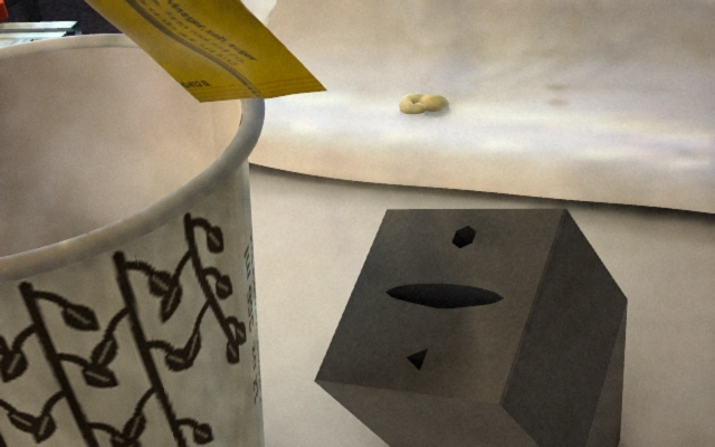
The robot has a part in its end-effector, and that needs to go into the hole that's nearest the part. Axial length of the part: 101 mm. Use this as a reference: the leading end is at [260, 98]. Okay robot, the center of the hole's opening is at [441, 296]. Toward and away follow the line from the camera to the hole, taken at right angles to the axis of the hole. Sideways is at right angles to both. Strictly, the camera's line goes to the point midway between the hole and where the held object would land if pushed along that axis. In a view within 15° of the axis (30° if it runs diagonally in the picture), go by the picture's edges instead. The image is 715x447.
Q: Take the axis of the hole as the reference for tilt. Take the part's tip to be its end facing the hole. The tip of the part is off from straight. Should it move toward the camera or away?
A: toward
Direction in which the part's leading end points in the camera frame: [0.54, 0.50, 0.68]
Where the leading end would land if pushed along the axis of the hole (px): [447, 307]

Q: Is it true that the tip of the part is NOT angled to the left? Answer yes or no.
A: yes

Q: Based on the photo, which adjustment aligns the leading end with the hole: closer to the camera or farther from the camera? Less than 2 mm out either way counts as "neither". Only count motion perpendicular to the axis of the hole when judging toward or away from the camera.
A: Farther
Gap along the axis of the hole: 68 mm
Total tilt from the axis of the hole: 4.5°
